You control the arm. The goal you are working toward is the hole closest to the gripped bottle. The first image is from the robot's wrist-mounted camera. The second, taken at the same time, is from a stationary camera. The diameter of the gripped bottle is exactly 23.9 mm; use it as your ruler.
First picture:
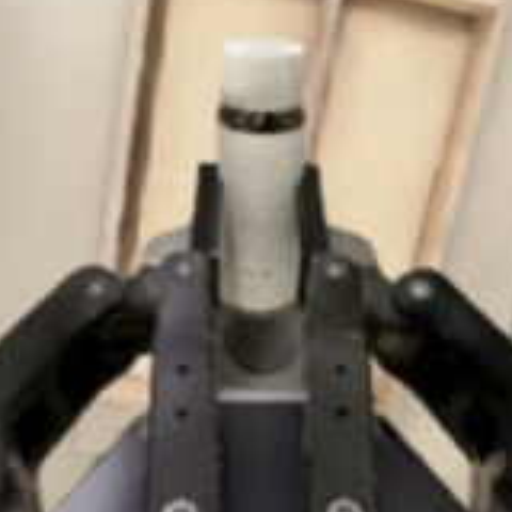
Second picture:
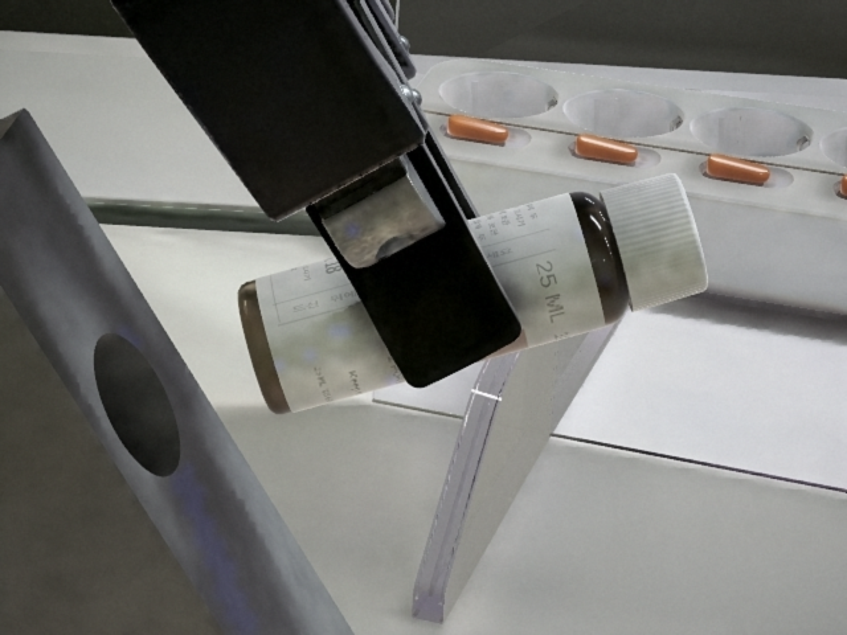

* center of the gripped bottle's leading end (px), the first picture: [258, 297]
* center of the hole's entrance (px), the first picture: [260, 342]
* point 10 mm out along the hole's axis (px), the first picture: [267, 325]
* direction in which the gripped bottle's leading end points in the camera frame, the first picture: [-0.03, 0.84, 0.54]
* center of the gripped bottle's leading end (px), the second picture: [253, 351]
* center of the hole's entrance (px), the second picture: [137, 404]
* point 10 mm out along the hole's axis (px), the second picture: [186, 382]
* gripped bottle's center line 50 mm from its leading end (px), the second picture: [535, 273]
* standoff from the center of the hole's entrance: 21.0 mm
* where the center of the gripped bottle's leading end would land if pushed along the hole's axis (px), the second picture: [150, 398]
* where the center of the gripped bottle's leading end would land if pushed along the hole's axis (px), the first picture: [244, 335]
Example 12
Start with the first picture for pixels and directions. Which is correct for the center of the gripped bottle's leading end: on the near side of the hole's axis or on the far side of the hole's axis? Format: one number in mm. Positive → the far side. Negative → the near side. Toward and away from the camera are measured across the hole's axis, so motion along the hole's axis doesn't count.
0.3
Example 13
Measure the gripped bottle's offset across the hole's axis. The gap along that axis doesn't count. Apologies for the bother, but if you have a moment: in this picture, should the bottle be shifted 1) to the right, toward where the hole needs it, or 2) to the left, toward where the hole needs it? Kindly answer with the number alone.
1
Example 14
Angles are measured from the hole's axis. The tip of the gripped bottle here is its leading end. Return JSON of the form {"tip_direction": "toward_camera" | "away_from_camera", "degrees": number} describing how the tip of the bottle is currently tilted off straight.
{"tip_direction": "toward_camera", "degrees": 10}
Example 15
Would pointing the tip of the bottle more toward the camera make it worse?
Yes
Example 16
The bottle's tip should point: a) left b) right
a
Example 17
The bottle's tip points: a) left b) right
b
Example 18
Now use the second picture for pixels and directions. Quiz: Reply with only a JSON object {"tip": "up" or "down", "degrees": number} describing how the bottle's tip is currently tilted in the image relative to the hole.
{"tip": "up", "degrees": 9}
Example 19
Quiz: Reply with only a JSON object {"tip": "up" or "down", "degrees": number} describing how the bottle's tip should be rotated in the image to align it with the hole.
{"tip": "down", "degrees": 9}
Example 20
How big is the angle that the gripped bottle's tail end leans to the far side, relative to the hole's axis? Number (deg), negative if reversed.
16
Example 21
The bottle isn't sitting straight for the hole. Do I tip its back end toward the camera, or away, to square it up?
Toward
